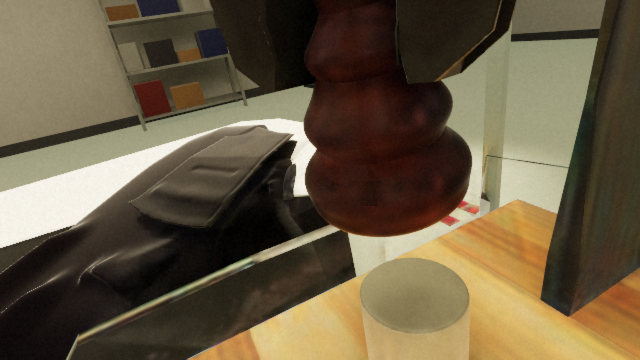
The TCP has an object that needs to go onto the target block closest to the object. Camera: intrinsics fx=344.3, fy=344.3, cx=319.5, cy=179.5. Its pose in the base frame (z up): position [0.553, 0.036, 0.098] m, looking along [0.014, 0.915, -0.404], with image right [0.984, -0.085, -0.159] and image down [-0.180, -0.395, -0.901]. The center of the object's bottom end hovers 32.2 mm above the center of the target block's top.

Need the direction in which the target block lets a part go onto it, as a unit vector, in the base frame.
[0.00, 0.00, -1.00]
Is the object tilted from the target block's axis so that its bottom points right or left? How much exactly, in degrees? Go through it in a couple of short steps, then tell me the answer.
Bottom at (388, 194)
30 mm back along its center line: (365, 55)
If it were straight, that would be at (375, 49)
The difference has a component of 10.3 px left
At about 5.71 px/mm, that's 10.3 / 5.71 = 1.8 mm
Its rear end leans asin(1.8 / 30) = 3° that way, so its bottom points right
So: 3 degrees right
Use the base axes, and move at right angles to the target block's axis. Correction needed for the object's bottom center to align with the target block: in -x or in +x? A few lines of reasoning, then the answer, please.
Move right ≈ 3.8 mm, along [0.97, -0.25, 0.00]
Move away from the camera ≈ 6.0 mm, along [0.25, 0.97, 0.00]
x: 3.8 × 0.97 + 6.0 × 0.25 = 5.2 mm
So: +x
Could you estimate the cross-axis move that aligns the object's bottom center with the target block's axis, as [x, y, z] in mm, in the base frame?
[5.2, 4.8, 0.0]
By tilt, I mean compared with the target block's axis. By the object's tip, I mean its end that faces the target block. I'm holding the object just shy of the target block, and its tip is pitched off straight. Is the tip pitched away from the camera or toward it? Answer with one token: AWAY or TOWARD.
AWAY
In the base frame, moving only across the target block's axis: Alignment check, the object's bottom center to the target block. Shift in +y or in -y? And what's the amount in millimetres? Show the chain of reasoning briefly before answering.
Move right ≈ 3.8 mm, along [0.97, -0.25, 0.00]
Move away from the camera ≈ 6.0 mm, along [0.25, 0.97, 0.00]
y: 3.8 × -0.25 + 6.0 × 0.97 = 4.9 mm
So: 4.9 mm +y
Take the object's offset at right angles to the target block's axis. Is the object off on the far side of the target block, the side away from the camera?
No
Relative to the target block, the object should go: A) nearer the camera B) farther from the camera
B
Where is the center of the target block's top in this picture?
(412, 289)
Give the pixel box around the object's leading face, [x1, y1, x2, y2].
[322, 158, 463, 242]
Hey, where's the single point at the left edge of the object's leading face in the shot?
(322, 202)
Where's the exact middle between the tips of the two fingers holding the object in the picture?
(361, 78)
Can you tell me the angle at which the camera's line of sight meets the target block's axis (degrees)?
47
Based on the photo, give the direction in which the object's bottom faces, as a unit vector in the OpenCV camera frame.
[0.24, 0.83, 0.51]
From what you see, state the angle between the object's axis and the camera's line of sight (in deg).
54
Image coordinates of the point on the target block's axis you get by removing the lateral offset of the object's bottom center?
(405, 181)
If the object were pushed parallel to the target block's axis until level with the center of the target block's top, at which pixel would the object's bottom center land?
(398, 305)
